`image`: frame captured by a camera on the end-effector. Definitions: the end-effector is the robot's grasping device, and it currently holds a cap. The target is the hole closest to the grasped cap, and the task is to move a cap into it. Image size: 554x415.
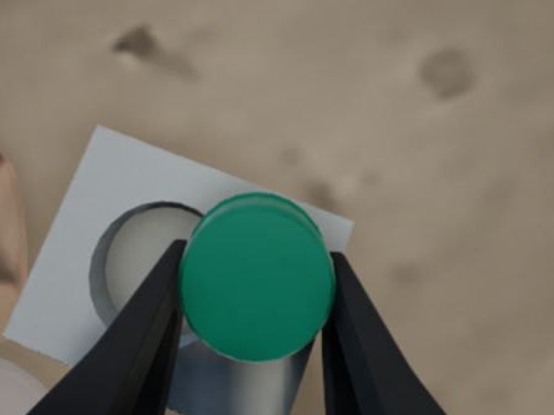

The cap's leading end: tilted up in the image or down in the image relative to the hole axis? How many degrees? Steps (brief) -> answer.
Leading end at [256, 261]
10 mm back along its center line: [256, 273]
If it were straight, that would be at [255, 267]
The difference has a component of 5.7 px down in the image
At about 4.34 px/mm, that's 5.7 / 4.34 = 1.3 mm
Its back end leans asin(1.3 / 10) = 7° that way, so its leading end points up in the image
Answer: Up, 7°
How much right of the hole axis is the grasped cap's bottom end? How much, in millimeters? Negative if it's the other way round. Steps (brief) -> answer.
Leading end at [256, 261], hole at [160, 274]
Gap along the axis ≈ 8.4 mm
Pushed straight in, it lands at [257, 256]
Its miss has a component of 96.2 px right
Scale that way ≈ 3.46 px/mm
Offset = 96.2 / 3.46 = 27.8 mm
Answer: 27.8
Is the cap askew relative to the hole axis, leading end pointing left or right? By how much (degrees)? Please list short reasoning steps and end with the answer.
Leading end at [256, 261]
10 mm back along its center line: [256, 273]
If it were straight, that would be at [255, 267]
The difference has a component of 0.7 px right
At about 4.19 px/mm, that's 0.7 / 4.19 = 0.2 mm
Its back end leans asin(0.2 / 10) = 1° that way, so its leading end points left
Answer: Left, 1°
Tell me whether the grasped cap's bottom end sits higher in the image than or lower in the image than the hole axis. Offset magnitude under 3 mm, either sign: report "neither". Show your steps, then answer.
Leading end at [256, 261], hole at [160, 274]
Gap along the axis ≈ 8.4 mm
Pushed straight in, it lands at [257, 256]
Its miss has a component of 17.9 px up in the image
Scale that way ≈ 3.59 px/mm
Offset = 17.9 / 3.59 = 5.0 mm
Answer: Higher
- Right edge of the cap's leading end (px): [326, 260]
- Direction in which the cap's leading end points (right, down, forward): [0.00, 0.02, 1.00]
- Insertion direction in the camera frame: [0.02, 0.15, 0.99]
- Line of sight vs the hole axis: 18°
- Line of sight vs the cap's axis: 16°
